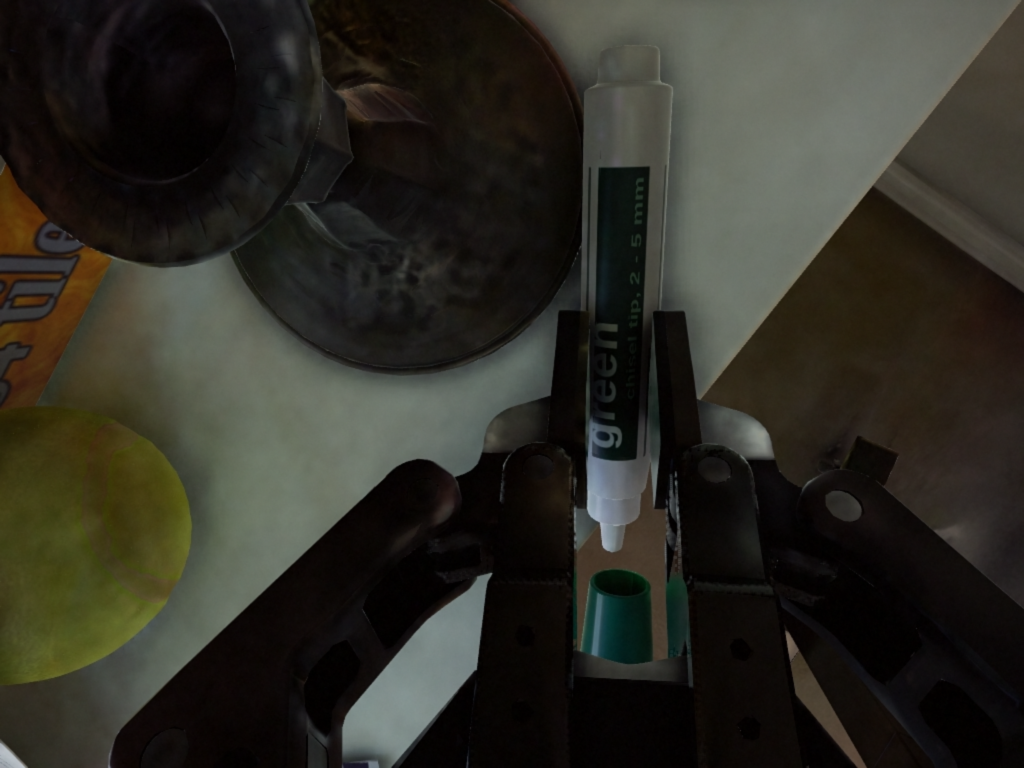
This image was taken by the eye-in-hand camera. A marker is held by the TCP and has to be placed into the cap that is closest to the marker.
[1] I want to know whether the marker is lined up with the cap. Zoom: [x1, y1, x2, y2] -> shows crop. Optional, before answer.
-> [480, 430, 730, 680]
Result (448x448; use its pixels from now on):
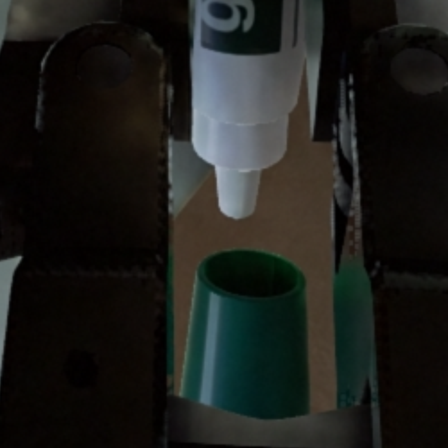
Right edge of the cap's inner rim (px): (299, 278)
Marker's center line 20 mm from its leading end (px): (241, 97)
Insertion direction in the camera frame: [-0.02, 0.98, 0.19]

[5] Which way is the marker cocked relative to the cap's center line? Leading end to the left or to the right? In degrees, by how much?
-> 0.5 degrees right
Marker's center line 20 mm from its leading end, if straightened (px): (243, 86)

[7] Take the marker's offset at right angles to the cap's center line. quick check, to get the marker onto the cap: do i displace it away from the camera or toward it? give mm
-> toward the camera, 5.0 mm

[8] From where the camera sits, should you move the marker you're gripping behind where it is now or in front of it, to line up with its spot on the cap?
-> In front
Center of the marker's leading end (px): (236, 219)

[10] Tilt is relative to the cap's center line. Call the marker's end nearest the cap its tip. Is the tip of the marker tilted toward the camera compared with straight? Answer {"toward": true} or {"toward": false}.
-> {"toward": false}

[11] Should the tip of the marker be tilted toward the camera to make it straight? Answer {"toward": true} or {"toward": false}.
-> {"toward": true}
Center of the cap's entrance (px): (251, 273)
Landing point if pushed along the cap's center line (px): (234, 254)

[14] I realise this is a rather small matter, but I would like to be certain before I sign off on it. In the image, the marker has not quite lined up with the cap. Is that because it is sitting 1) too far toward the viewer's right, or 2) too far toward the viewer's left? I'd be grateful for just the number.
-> 2

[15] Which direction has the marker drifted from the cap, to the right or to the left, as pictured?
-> It has drifted to the left.
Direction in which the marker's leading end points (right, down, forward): [0.03, 0.93, 0.36]
